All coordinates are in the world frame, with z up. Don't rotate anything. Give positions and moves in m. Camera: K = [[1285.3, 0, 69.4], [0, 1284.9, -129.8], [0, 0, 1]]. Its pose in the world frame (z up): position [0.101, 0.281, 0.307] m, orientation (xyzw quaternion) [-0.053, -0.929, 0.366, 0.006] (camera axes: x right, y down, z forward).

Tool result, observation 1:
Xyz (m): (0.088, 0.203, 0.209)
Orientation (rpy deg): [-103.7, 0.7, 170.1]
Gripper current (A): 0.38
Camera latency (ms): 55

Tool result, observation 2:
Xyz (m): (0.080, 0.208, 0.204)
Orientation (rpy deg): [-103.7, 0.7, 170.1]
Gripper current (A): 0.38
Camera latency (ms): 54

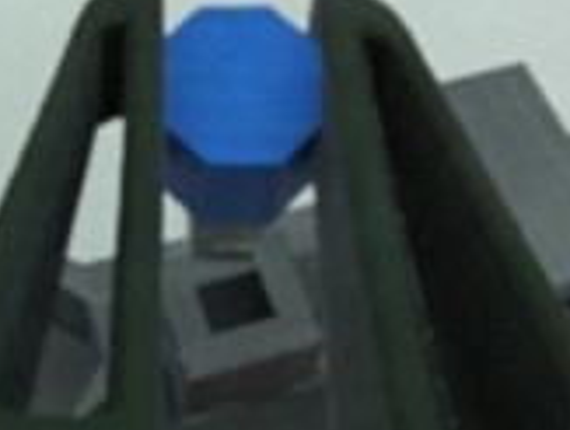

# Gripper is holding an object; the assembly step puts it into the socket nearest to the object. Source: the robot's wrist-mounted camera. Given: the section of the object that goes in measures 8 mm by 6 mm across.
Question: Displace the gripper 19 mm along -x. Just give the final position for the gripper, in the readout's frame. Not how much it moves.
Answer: (0.061, 0.208, 0.204)
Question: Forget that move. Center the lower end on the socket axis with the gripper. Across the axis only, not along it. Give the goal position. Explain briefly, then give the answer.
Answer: Now at (0.080, 0.208, 0.204)
Move by (-0.002, 0.001, 0.000)
x: 0.080 - 0.002 = 0.078
y: 0.208 + 0.001 = 0.209
z: 0.204 + 0.000 = 0.204
Final answer: (0.078, 0.209, 0.204)
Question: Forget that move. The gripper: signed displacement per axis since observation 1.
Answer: (-0.008, 0.005, -0.005)
